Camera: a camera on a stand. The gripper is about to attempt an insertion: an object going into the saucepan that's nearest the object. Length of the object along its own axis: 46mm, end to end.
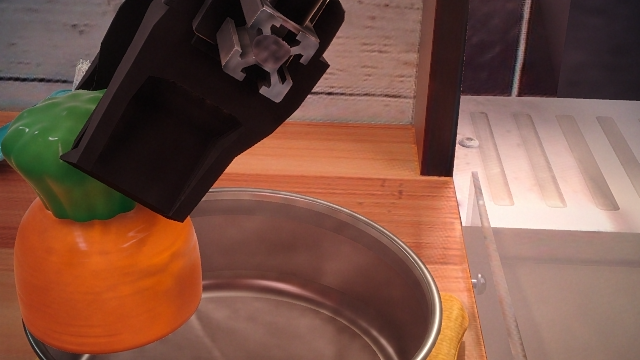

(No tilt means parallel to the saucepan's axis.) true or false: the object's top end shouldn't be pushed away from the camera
false

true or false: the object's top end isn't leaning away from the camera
true

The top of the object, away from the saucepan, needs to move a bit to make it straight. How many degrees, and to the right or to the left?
2° to the right

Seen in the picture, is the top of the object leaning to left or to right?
left

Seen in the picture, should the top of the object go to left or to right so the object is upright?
right

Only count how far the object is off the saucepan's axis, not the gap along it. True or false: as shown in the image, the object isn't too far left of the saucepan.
False

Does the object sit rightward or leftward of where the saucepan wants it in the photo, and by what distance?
Leftward, 27.1 mm

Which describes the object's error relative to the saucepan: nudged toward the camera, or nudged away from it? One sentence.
It's nudged toward the camera.

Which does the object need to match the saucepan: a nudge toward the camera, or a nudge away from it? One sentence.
It needs a nudge away from the camera.

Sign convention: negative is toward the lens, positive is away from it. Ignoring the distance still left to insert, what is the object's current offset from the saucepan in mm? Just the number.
-14.1
